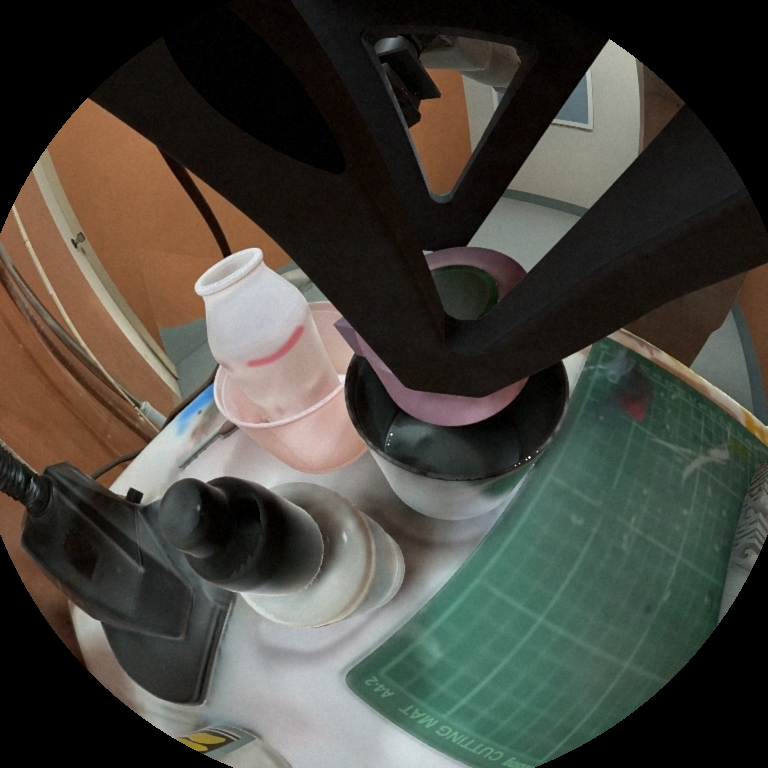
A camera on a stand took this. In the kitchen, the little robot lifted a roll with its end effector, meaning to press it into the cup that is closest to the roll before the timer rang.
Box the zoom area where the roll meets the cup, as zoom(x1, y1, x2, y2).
zoom(180, 130, 590, 540)
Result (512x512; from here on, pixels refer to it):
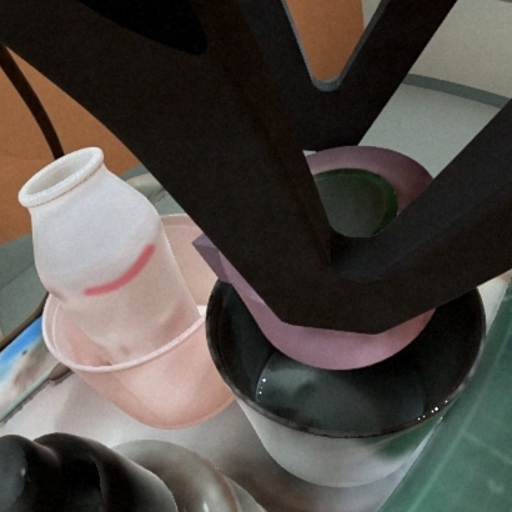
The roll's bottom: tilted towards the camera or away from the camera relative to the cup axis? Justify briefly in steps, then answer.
Bottom at (345, 277)
10 mm back along its center line: (334, 245)
If it were straight, that would be at (345, 240)
The difference has a component of 3.3 px towards the camera
At about 3.3 px/mm, that's 3.3 / 3.3 = 1.0 mm
Its upper end leans asin(1.0 / 10) = 6° that way, so its bottom points away from the camera
=> away
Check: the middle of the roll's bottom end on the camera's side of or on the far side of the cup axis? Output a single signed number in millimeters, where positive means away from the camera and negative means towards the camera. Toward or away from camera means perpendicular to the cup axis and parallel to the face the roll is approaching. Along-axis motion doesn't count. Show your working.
Bottom at (345, 277), cup at (346, 296)
Gap along the axis ≈ 6.1 mm
Pushed straight in, it lands at (345, 297)
Its miss has a component of 0.6 px towards the camera
Scale that way ≈ 3.32 px/mm
Offset = 0.6 / 3.32 = 0.2 mm
=> -0.2
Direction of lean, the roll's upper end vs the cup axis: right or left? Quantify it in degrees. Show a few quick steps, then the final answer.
Bottom at (345, 277)
10 mm back along its center line: (334, 245)
If it were straight, that would be at (345, 240)
The difference has a component of 10.7 px left
At about 5.21 px/mm, that's 10.7 / 5.21 = 2.1 mm
Its upper end leans asin(2.1 / 10) = 12° that way, so its bottom points right
=> 12° left
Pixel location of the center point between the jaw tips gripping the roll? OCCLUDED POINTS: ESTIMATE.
(324, 213)
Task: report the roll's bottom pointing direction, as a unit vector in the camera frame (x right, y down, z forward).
[0.39, 0.54, 0.75]
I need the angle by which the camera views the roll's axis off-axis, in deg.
41
